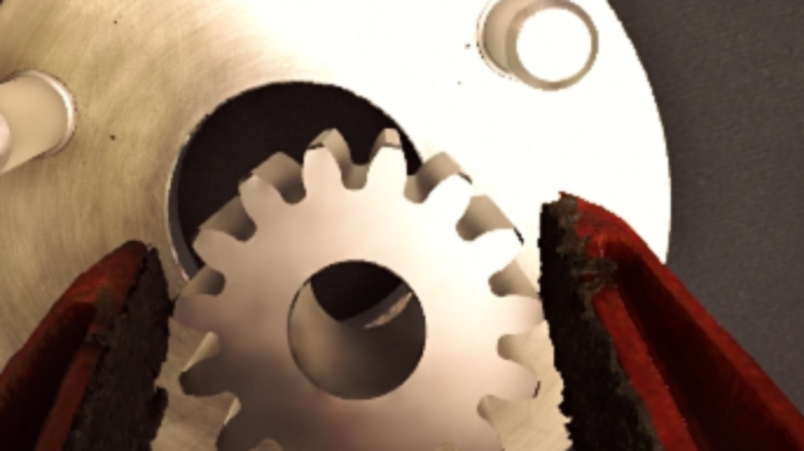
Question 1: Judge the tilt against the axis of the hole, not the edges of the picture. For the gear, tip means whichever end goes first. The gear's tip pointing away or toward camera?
away

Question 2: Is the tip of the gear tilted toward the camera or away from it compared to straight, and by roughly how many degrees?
Away from the camera, 7°

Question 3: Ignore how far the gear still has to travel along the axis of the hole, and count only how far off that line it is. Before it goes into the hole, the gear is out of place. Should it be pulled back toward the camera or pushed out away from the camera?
Pushed out

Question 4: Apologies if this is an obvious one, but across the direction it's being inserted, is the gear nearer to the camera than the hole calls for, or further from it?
nearer

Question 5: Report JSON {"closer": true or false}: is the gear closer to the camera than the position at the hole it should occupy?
{"closer": true}

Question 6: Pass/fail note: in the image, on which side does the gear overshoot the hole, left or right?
Right
